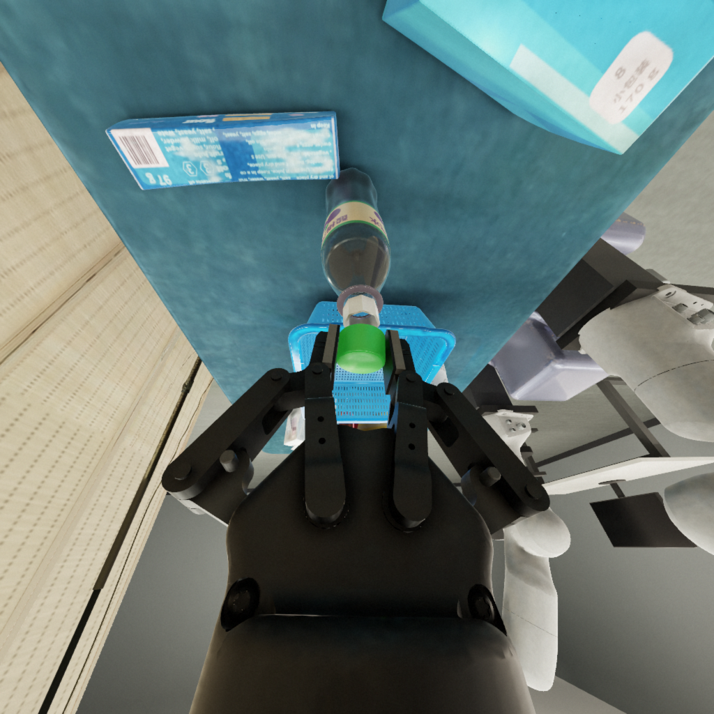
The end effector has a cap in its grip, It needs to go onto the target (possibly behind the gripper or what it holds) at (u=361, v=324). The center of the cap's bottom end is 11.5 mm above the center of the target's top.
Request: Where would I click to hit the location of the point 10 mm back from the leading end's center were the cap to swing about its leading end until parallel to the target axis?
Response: (362,350)
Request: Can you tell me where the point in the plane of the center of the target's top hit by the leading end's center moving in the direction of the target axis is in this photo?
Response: (360,326)
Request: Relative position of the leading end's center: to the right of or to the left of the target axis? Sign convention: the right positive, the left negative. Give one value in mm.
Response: -1
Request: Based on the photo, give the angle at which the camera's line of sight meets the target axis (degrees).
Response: 44°
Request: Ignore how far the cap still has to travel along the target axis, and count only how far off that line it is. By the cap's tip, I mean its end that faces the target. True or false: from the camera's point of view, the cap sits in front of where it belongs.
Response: False
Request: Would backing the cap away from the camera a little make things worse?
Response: Yes
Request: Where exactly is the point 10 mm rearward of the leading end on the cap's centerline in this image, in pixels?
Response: (361,351)
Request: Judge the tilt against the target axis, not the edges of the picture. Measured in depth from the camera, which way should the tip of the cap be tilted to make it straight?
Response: Away from the camera
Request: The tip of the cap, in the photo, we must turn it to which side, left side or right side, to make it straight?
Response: left
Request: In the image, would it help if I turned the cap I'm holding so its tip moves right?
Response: No
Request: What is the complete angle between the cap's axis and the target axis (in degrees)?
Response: 9°
